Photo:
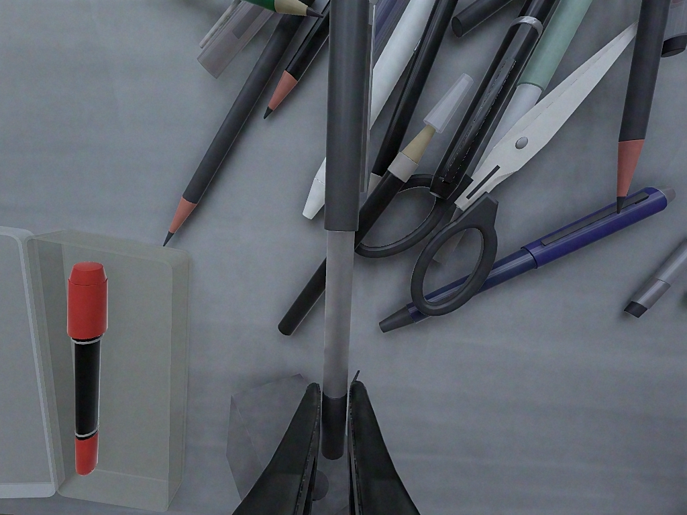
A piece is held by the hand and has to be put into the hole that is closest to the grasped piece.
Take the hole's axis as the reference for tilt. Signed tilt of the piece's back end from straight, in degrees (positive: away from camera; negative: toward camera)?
+4°
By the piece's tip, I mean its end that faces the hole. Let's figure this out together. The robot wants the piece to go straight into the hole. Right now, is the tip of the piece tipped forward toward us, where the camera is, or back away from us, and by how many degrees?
Forward toward us, 4 degrees.
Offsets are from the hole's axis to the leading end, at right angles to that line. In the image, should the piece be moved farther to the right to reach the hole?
No
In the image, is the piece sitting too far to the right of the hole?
Yes
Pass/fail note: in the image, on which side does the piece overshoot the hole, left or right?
Right
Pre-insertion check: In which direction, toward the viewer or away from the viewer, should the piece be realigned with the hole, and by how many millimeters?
Away from the viewer, 1.7 mm
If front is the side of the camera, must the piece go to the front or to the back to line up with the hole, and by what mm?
To the back, 1.7 mm.
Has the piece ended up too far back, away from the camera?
No
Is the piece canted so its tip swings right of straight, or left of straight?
Right
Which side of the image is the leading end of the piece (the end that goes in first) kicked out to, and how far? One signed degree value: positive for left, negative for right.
-9°
